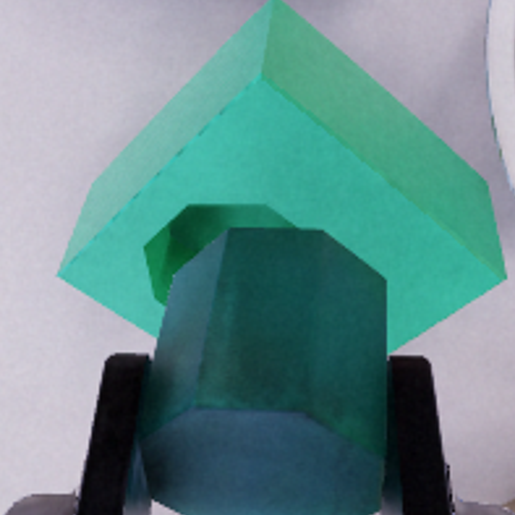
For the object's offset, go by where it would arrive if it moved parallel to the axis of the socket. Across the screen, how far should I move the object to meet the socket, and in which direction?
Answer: 10.2 mm to the left
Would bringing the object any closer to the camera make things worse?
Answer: Yes
